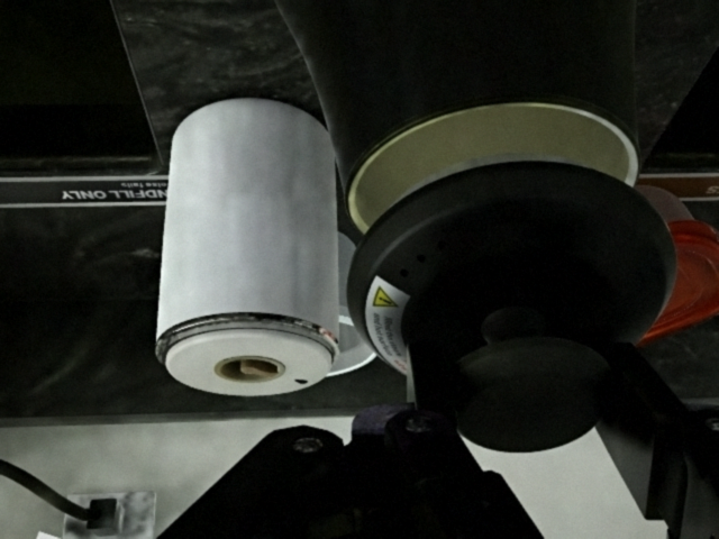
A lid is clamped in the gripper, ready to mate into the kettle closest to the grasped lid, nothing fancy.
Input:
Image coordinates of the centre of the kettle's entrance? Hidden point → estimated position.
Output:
(489, 197)
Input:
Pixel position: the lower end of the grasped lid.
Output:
(501, 259)
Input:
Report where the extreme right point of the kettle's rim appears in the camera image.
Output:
(631, 173)
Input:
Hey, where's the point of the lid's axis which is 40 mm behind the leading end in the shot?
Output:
(523, 387)
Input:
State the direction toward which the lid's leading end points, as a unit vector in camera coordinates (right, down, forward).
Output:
[0.01, -0.72, 0.70]
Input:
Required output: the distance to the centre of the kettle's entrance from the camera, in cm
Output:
21.2 cm
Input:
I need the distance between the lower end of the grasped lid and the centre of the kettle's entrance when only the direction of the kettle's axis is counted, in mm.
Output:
22.8 mm
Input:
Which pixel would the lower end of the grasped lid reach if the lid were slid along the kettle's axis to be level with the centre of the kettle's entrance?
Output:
(490, 185)
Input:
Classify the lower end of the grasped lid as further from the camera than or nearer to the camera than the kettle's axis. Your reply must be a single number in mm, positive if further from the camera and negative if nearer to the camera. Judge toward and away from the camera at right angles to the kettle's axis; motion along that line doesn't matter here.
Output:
-5.6
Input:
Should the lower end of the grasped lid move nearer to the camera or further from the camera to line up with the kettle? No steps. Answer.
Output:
further
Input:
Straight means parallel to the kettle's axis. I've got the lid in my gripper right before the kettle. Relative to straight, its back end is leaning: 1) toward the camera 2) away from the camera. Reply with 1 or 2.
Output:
1
